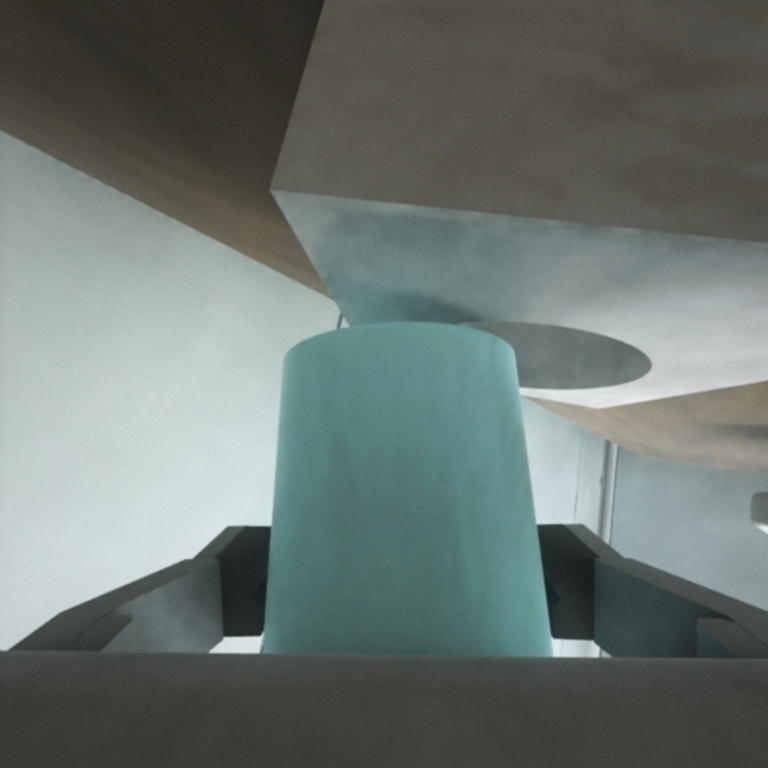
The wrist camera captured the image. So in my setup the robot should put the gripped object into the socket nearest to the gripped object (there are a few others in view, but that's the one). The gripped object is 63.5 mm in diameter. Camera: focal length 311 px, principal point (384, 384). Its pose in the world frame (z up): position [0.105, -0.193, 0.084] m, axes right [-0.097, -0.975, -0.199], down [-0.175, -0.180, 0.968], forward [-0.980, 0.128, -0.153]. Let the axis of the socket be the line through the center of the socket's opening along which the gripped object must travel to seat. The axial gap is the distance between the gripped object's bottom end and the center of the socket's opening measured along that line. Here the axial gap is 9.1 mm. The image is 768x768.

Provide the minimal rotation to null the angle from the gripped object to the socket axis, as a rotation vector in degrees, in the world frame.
[-13, -4, 0]
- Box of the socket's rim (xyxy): [407, 321, 651, 389]
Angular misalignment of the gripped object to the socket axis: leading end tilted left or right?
Left
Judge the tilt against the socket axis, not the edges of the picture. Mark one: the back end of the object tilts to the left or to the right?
right
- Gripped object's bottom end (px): (397, 369)
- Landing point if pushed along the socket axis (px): (403, 340)
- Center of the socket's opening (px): (511, 364)
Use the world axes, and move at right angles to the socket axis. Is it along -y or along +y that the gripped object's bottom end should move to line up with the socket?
-y
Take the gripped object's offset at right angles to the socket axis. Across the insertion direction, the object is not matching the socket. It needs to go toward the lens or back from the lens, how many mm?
Back from the lens, 8.9 mm.
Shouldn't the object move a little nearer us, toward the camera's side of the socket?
No
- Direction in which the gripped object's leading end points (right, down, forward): [-0.02, -0.97, 0.25]
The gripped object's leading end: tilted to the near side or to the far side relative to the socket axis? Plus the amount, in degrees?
3 deg to the far side
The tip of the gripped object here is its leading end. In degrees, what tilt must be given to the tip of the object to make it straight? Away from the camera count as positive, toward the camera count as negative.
-3°
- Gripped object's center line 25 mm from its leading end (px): (399, 457)
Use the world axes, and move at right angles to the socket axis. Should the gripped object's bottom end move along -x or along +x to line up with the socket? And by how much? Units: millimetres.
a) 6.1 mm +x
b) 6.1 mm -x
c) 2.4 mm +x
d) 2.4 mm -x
b
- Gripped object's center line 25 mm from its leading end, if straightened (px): (380, 455)
